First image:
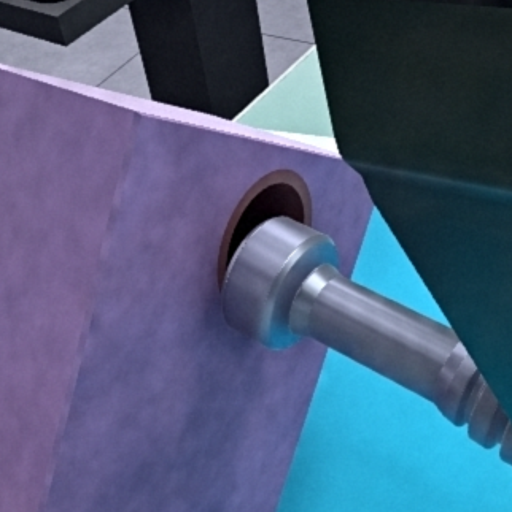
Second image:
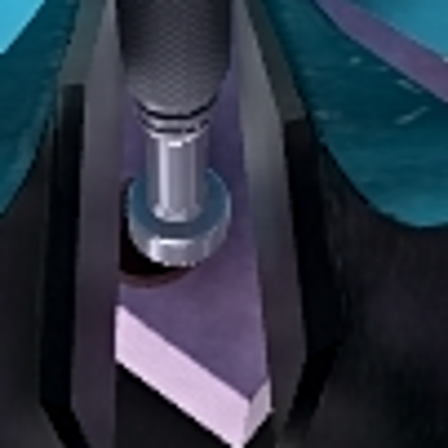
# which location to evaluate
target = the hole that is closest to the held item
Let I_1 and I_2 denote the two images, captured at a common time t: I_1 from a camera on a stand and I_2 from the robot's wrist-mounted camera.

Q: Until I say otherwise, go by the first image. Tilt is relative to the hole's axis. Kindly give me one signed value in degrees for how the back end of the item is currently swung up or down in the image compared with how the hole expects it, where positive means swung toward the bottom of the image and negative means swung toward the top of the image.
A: +4°
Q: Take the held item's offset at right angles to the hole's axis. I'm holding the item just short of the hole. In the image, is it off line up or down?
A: down
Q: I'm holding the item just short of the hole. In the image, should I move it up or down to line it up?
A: up
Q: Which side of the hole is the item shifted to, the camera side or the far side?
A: The camera side, 3.8 mm.
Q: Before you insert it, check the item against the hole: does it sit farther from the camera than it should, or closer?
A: Closer
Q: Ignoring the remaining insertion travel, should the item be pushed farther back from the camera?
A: Yes.
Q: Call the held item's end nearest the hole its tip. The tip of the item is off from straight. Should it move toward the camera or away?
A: away
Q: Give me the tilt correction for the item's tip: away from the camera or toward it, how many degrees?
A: Away from the camera, 5°
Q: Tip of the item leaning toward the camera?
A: Yes
